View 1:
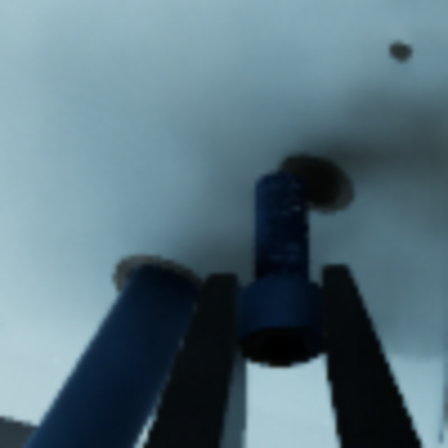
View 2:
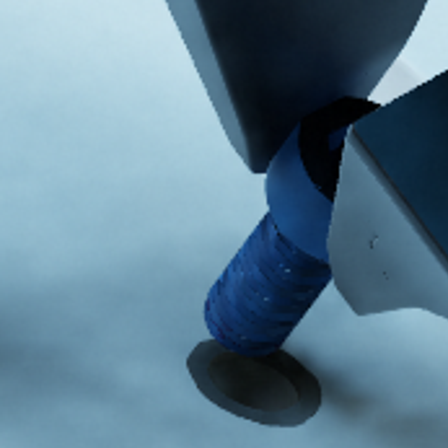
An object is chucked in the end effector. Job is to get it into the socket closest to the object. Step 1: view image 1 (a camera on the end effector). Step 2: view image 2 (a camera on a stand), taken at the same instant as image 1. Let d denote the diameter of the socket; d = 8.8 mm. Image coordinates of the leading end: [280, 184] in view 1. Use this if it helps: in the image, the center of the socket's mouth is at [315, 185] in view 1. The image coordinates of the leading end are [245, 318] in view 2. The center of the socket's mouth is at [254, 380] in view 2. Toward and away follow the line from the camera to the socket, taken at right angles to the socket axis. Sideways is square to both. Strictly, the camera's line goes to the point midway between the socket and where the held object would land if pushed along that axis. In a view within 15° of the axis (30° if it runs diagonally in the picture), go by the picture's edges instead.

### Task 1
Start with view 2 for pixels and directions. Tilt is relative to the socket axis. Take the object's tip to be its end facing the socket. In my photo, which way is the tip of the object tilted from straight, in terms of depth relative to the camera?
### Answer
Away from the camera
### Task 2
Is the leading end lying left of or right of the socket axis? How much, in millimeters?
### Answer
Left, 3 mm
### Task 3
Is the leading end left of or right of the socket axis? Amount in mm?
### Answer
Left, 3 mm
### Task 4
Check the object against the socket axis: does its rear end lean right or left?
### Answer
Right
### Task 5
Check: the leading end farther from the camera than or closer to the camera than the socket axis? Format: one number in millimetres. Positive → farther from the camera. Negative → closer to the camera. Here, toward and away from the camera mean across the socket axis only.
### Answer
+4
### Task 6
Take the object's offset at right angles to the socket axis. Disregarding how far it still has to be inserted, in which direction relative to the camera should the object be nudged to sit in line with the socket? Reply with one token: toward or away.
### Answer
toward
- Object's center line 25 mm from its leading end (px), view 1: [282, 327]
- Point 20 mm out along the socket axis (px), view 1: [272, 276]
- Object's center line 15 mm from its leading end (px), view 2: [308, 233]
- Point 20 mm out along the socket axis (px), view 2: [318, 205]
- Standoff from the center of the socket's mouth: 3 mm
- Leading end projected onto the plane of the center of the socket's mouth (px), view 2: [234, 346]
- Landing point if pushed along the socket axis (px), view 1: [287, 171]
